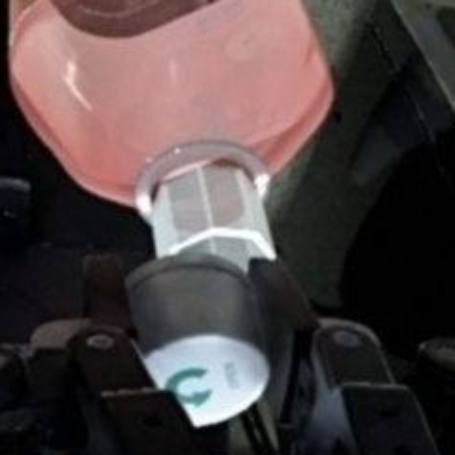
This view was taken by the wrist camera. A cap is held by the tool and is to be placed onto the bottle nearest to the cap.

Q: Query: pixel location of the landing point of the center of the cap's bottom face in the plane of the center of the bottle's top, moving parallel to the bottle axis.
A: [180, 281]

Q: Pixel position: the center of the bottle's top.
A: [217, 266]

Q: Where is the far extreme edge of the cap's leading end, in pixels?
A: [193, 348]

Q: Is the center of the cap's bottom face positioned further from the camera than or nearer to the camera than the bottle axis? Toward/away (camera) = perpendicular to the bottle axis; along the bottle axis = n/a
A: Further

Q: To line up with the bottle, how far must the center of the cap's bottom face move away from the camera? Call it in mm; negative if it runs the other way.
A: -3

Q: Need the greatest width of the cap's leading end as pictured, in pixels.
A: 140

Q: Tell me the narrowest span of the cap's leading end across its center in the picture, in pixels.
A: 97

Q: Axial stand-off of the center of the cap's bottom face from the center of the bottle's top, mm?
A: 6 mm

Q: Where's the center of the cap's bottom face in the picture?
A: [184, 303]

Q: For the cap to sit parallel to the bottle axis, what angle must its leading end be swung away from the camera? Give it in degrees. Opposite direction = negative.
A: -9.5

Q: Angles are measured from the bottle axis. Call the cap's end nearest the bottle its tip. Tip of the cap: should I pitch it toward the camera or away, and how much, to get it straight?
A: Toward, 9.5°

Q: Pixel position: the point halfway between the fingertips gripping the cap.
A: [179, 296]

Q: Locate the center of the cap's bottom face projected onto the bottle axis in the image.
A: [222, 288]
